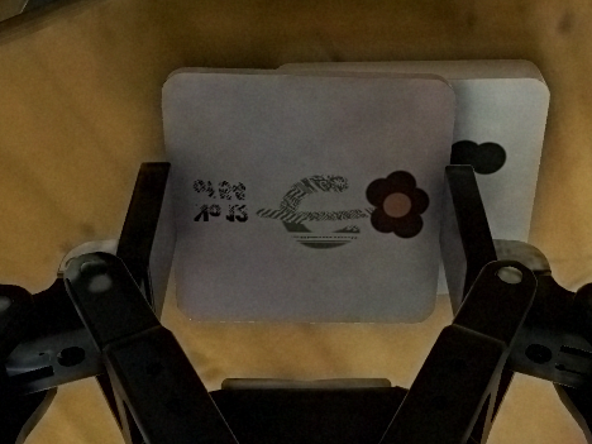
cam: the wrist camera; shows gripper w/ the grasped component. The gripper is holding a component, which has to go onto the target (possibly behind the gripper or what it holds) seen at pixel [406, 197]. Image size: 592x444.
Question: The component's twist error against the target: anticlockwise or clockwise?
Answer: The twist error is clockwise.
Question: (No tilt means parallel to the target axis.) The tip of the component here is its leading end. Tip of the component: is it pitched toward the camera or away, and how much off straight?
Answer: Away, 8°
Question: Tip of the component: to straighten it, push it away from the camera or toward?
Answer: Toward
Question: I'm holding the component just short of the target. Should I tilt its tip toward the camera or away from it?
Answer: Toward the camera.
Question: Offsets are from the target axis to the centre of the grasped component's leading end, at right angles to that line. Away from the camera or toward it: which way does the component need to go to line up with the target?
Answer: away
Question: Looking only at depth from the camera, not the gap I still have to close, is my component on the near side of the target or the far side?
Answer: It's on the near side.
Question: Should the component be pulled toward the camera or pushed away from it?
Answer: pushed
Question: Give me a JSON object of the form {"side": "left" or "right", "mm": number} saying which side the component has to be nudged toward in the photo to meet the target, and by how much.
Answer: {"side": "right", "mm": 25.5}
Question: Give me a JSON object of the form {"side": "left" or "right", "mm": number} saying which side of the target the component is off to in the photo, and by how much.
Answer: {"side": "left", "mm": 25.5}
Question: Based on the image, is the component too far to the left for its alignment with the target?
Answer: Yes
